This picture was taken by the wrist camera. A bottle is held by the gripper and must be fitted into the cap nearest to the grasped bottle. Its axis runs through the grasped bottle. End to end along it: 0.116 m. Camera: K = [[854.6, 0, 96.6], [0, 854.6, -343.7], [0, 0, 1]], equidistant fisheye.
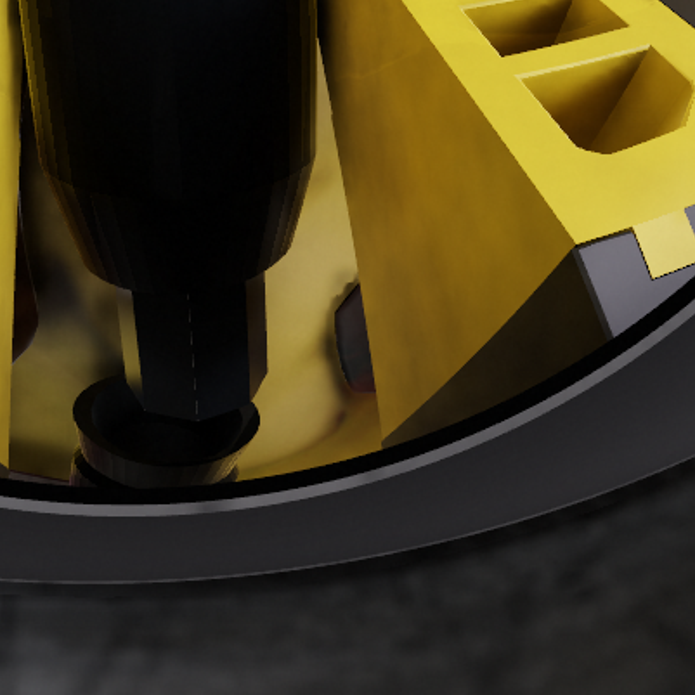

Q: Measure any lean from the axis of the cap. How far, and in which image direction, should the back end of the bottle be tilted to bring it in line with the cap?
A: 11° to the right
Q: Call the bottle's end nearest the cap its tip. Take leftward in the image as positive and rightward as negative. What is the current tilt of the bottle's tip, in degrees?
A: -11°
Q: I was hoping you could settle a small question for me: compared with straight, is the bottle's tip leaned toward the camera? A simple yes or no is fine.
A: No
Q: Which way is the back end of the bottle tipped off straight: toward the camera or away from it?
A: The back end is tipped toward the camera.
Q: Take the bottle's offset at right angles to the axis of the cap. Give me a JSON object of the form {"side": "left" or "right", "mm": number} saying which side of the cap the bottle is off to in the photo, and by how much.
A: {"side": "right", "mm": 3.0}
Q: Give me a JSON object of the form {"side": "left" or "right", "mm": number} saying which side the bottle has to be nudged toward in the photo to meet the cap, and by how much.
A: {"side": "left", "mm": 3.0}
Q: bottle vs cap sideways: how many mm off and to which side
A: 3.0 mm, right
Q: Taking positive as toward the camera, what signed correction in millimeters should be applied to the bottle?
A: -1.7 mm
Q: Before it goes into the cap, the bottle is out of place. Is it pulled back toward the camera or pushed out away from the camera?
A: Pulled back
